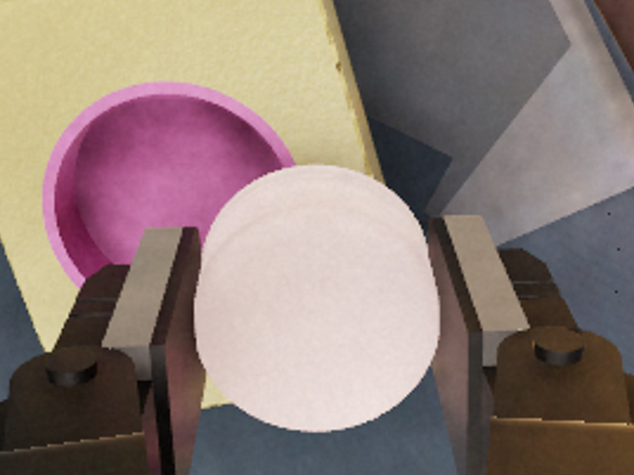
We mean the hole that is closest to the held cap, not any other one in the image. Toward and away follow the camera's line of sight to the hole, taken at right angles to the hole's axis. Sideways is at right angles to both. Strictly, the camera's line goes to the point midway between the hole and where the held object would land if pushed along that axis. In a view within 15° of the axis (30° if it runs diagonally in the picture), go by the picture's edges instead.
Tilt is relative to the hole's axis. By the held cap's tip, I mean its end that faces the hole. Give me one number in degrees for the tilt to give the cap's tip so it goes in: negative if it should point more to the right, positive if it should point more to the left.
-6°
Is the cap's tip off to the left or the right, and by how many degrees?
The left, 6°
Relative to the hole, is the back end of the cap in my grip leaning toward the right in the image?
Yes
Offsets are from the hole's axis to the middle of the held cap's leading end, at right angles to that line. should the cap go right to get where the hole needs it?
no
